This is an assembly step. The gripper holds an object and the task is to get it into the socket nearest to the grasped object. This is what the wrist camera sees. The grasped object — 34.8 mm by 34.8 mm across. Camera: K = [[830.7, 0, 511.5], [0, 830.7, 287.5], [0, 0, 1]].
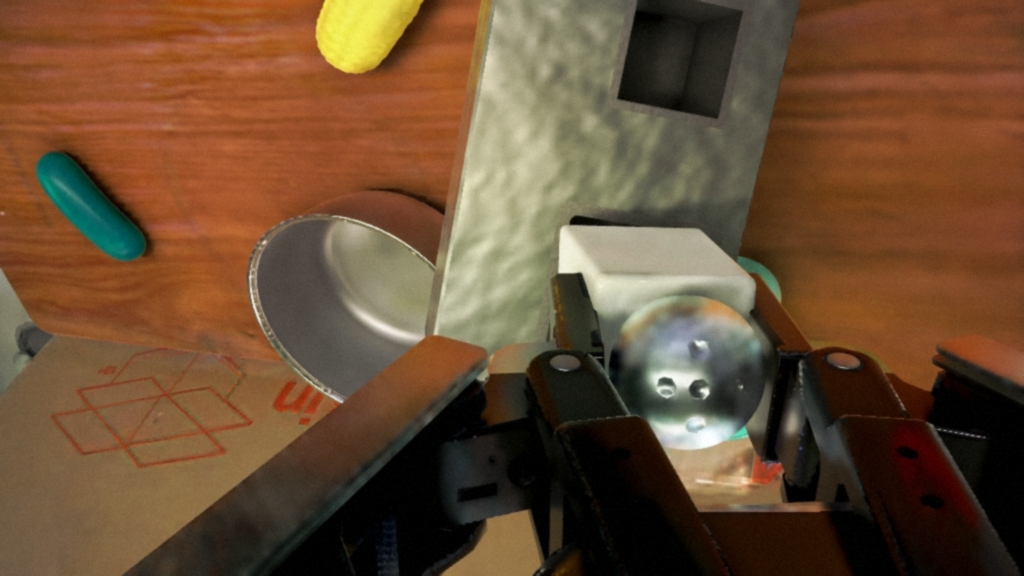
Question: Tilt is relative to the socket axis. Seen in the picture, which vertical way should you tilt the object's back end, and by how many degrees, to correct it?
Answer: Down, 2.5°
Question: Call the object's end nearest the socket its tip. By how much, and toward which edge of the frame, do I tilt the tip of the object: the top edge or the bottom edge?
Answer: 2.5° toward the top edge
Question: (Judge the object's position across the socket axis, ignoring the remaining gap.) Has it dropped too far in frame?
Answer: No
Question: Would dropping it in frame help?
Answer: Yes
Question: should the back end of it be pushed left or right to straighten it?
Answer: right
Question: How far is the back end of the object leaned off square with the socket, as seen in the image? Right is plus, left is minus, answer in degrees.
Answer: -6.1°
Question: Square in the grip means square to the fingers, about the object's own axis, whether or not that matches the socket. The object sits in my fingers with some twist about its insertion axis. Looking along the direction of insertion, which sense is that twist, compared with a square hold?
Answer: Clockwise
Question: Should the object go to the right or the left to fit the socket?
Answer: It should go to the right.
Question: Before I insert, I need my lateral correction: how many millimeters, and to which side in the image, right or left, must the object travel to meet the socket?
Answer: 3.8 mm, right
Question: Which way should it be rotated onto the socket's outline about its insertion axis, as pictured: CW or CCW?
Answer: CW
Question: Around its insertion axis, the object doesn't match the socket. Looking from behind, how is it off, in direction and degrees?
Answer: Counter-clockwise by 9.0°
